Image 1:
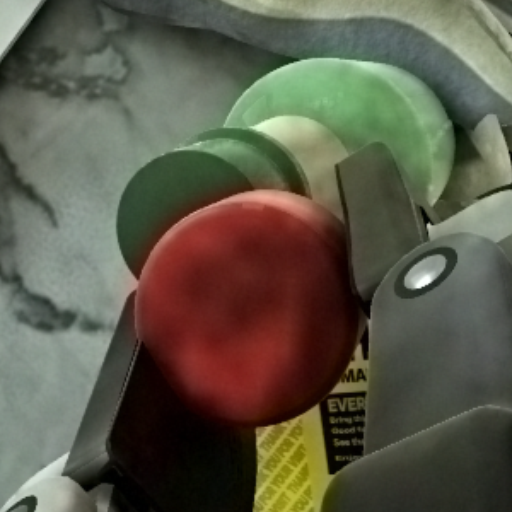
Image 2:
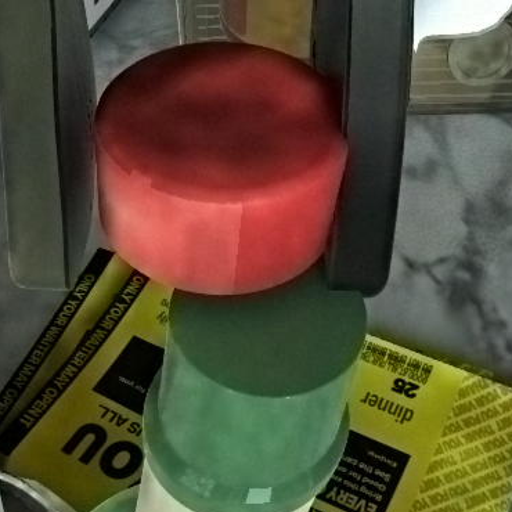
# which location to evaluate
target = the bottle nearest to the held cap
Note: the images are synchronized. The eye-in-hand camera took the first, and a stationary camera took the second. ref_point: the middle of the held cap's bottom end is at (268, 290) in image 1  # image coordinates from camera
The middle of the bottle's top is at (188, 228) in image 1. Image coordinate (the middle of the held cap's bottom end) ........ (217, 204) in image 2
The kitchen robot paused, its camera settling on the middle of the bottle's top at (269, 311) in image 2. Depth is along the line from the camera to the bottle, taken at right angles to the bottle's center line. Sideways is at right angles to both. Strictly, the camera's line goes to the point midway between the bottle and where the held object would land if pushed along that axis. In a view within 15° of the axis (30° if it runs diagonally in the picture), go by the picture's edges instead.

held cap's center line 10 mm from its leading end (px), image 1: (248, 310)
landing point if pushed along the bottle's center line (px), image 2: (216, 223)
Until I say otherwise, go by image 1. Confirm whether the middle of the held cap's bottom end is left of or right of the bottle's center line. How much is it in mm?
right, 11.4 mm
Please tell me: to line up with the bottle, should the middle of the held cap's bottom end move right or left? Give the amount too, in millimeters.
left, 11.4 mm
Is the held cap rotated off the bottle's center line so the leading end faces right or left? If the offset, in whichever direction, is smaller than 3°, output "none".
none
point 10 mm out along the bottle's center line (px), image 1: (163, 241)
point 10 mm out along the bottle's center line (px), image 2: (280, 242)
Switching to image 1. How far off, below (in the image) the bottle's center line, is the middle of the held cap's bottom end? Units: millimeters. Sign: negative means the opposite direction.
+7.1
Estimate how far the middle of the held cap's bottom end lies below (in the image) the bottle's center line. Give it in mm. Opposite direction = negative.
+7.1
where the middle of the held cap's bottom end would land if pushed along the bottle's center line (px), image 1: (273, 285)
